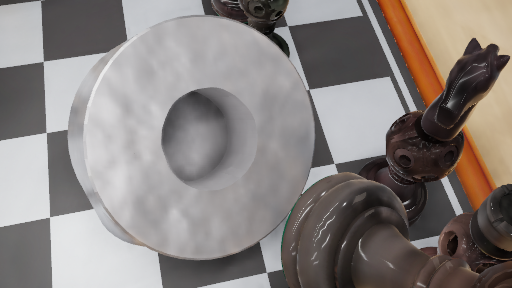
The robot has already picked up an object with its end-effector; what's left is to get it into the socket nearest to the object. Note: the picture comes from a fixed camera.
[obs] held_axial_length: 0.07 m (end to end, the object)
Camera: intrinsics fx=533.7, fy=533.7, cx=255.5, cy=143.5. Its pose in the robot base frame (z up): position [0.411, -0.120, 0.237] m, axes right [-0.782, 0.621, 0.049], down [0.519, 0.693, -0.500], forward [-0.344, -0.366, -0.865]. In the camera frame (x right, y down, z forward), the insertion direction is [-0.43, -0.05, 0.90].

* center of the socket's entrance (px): (211, 138)
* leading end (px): (333, 238)
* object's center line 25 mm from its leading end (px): (430, 282)
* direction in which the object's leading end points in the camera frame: [-0.55, -0.16, 0.82]
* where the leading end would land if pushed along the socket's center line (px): (228, 199)
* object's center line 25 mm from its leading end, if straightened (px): (416, 268)
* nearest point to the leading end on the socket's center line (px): (310, 150)
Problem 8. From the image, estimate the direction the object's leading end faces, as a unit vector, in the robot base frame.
[0.07, -0.75, -0.66]
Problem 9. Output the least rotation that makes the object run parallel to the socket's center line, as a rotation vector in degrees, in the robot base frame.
[10, 3, -2]
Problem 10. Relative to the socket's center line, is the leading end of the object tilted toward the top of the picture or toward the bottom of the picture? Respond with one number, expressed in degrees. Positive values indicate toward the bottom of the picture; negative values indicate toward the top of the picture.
-4.1
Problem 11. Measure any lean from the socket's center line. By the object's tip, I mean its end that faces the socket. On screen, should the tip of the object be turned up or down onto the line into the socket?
down
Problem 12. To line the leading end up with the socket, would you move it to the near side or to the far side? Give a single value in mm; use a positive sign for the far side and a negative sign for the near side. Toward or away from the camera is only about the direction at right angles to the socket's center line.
-10
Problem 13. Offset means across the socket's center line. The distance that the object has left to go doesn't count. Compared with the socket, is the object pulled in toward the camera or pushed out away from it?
Pushed out
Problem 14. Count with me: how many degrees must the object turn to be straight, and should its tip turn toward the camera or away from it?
9.7 degrees, away from the camera.
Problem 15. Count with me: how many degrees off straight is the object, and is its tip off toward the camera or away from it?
9.7 degrees, toward the camera.
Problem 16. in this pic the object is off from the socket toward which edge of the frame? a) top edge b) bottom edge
b
